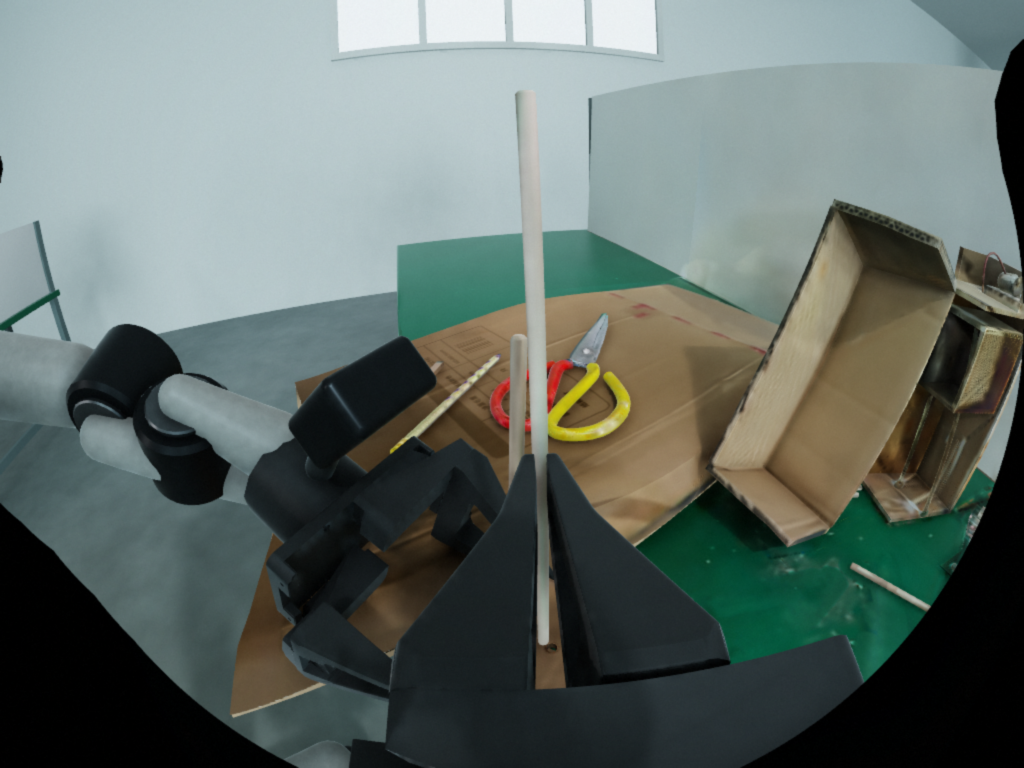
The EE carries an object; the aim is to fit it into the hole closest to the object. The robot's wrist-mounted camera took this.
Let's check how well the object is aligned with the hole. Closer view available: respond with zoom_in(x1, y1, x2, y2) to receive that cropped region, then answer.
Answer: zoom_in(490, 590, 590, 690)
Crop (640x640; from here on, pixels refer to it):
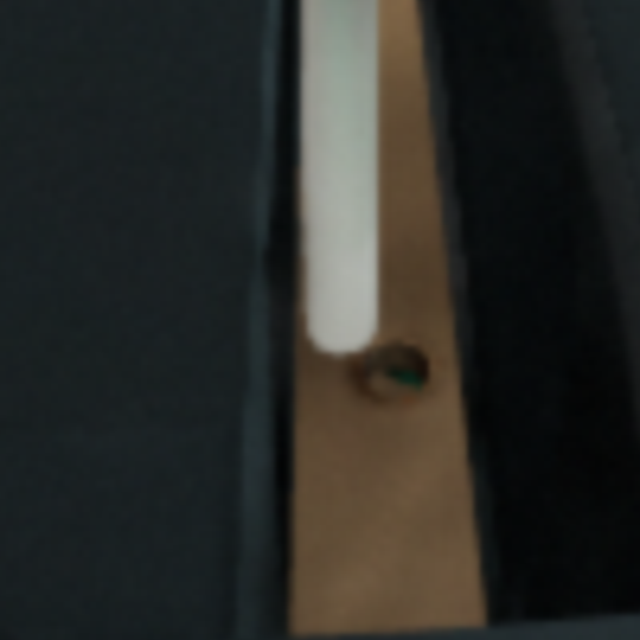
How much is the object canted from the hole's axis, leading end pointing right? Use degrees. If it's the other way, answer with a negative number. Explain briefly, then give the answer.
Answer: Leading end at [341, 329]
30 mm back along its center line: [338, 88]
If it were straight, that would be at [348, 90]
The difference has a component of 9.9 px left
At about 16.81 px/mm, that's 9.9 / 16.81 = 0.6 mm
Its top leans asin(0.6 / 30) = 1° that way, so its leading end points right
So: 1
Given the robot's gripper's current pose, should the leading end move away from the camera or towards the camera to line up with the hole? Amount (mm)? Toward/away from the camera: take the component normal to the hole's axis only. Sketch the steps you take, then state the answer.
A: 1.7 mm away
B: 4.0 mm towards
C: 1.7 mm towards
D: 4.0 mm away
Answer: Leading end at [341, 329], hole at [396, 369]
Gap along the axis ≈ 2.6 mm
Pushed straight in, it lands at [341, 347]
Its miss has a component of 21.2 px away from the camera
Scale that way ≈ 12.37 px/mm
Offset = 21.2 / 12.37 = 1.7 mm
So: C
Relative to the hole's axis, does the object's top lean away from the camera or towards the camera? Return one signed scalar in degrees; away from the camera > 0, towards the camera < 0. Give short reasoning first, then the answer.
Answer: If it were straight, the object would be seen about 29° from end-on
It's seen about 30° from end-on
Its top leans 30 - 29 = 1° away from the camera, so its leading end points towards the camera
So: 1
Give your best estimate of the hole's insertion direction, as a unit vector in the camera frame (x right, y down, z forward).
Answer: [0.04, 0.88, 0.48]
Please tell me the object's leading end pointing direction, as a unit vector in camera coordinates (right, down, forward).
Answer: [0.05, 0.88, 0.48]
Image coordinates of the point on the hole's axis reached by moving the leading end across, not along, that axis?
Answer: [397, 352]
